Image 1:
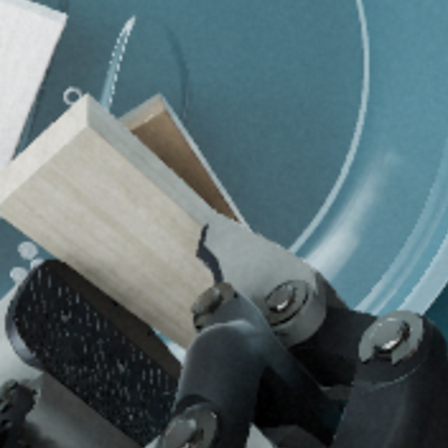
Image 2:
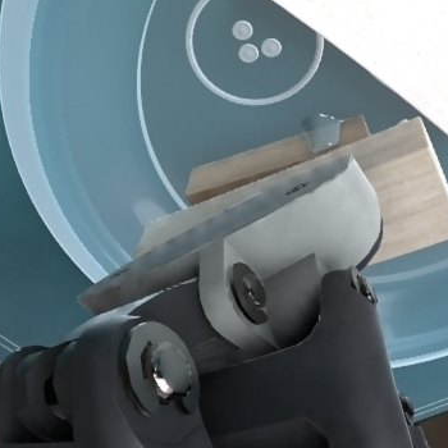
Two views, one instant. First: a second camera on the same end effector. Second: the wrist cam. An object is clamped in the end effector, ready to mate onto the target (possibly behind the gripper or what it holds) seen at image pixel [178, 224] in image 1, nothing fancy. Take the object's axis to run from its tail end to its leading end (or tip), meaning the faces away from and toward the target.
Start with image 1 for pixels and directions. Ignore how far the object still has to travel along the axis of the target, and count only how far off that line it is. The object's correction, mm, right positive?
2.9 mm

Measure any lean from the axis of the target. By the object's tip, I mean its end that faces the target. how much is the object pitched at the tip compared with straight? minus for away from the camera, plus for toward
+8.5°

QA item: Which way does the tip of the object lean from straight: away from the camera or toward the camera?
The tip leans 8.5° toward the camera.

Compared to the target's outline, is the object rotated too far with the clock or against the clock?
against

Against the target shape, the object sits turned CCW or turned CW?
CCW

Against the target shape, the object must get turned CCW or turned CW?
CW
